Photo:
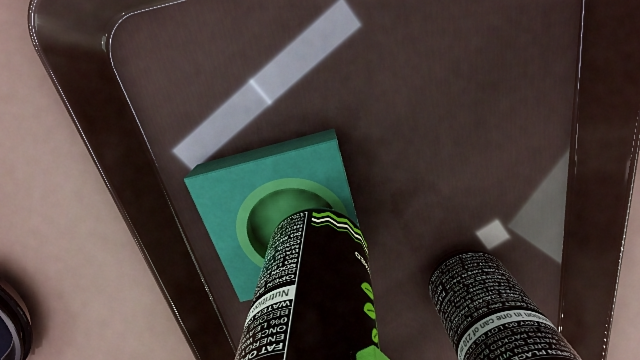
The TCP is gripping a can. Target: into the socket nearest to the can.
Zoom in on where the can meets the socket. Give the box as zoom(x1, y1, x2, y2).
zoom(210, 70, 500, 360)
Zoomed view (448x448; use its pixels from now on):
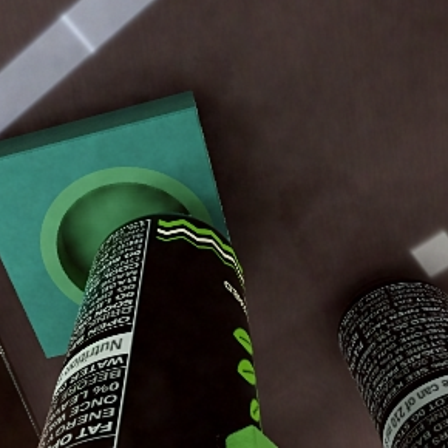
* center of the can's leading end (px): (168, 260)
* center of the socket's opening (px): (128, 247)
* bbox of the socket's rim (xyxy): [56, 182, 200, 306]
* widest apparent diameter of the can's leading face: 118 px
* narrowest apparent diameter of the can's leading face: 96 px
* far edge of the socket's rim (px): (127, 306)
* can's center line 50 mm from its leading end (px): (159, 369)
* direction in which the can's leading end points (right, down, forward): [0.05, -0.45, 0.89]
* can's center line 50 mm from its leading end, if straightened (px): (170, 360)
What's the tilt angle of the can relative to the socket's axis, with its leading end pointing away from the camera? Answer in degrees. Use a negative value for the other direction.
-4
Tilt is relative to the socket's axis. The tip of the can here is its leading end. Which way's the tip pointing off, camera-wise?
Toward the camera.
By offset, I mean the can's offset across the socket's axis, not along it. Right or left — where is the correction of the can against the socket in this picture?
Left
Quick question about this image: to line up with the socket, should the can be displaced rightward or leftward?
It should be displaced leftward.
